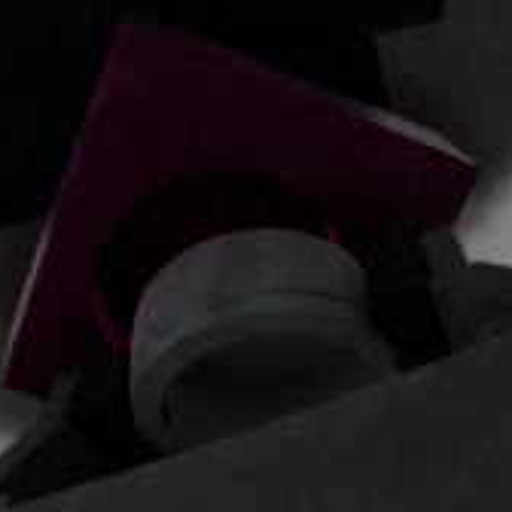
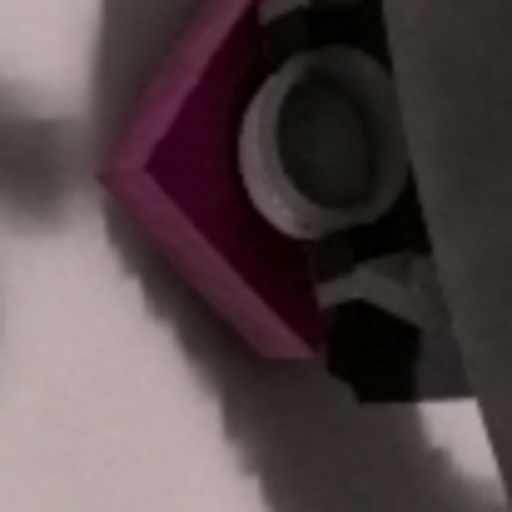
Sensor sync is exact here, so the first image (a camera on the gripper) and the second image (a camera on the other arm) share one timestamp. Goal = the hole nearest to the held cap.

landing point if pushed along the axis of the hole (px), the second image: [289, 158]
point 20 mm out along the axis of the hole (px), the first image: [238, 351]
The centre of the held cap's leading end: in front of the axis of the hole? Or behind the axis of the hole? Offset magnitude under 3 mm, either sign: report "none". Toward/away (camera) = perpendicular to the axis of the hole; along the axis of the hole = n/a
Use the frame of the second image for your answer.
none
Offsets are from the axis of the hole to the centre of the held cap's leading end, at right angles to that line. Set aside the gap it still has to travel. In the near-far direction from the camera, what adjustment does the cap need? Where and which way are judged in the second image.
Move it farther from the camera.
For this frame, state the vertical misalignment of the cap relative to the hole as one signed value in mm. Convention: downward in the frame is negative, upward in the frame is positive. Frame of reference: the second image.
-3.9 mm
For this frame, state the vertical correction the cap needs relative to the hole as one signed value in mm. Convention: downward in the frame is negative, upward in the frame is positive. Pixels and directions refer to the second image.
+3.9 mm
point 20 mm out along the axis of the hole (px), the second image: [345, 131]
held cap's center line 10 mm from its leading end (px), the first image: [262, 358]
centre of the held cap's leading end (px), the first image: [254, 310]
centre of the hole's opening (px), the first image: [221, 291]
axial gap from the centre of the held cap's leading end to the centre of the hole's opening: 7.6 mm
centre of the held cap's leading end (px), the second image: [308, 155]
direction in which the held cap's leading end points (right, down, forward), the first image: [-0.14, -0.65, 0.74]
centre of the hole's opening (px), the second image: [293, 139]
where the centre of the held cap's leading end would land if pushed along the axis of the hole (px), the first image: [247, 289]
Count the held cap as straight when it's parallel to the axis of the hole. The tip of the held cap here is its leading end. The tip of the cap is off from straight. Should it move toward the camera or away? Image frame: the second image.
toward
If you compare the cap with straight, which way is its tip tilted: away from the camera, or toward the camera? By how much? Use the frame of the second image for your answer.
Away from the camera, 17 degrees
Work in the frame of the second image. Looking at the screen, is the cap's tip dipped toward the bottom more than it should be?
Yes
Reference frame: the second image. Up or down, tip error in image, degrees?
Down 9°
